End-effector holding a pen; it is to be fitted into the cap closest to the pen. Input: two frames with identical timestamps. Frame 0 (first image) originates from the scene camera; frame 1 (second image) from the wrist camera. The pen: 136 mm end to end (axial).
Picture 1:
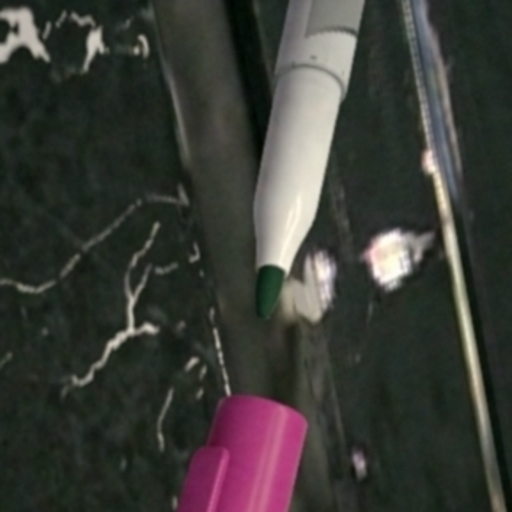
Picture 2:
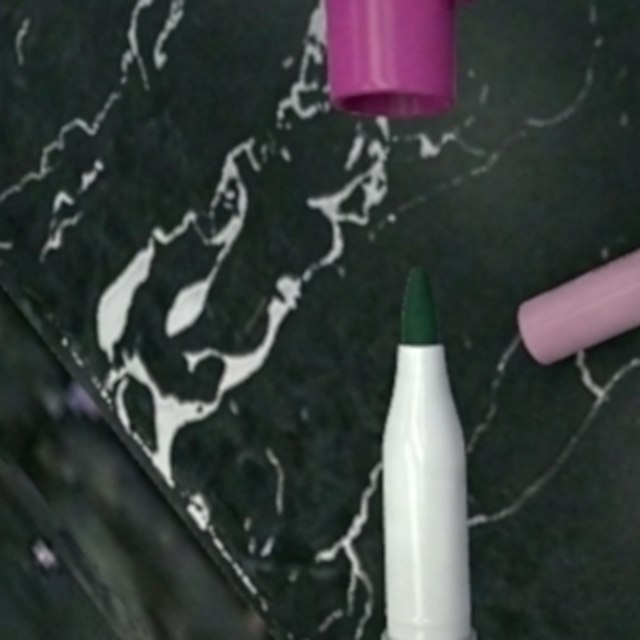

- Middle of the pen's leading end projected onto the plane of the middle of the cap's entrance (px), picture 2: (414,114)
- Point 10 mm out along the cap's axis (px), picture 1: (282,336)
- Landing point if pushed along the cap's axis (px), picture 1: (237,415)
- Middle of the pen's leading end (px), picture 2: (418,267)
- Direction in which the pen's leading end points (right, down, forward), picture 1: [-0.21, 0.85, -0.48]
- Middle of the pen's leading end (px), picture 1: (262,318)
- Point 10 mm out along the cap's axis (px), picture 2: (397,228)
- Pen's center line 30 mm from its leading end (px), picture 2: (427,578)
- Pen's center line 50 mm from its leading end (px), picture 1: (325,8)
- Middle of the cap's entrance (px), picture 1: (262,413)

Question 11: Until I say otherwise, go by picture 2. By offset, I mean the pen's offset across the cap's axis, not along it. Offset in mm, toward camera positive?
-4.0 mm

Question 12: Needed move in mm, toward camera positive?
4.0 mm
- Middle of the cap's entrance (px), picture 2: (393,104)
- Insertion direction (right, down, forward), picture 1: [-0.26, 0.90, -0.35]

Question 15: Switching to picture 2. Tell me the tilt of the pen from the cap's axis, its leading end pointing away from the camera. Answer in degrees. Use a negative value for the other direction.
-8.8

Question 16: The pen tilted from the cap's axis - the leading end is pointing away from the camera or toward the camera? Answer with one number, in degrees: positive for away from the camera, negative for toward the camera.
-8.8

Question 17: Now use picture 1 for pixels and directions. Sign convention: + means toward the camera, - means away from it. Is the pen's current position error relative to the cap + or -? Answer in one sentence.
The error is -.

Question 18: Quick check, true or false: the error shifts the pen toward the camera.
False

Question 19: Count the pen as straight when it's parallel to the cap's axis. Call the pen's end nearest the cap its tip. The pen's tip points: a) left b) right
b

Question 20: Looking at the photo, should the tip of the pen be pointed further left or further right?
It should be pointed further left.
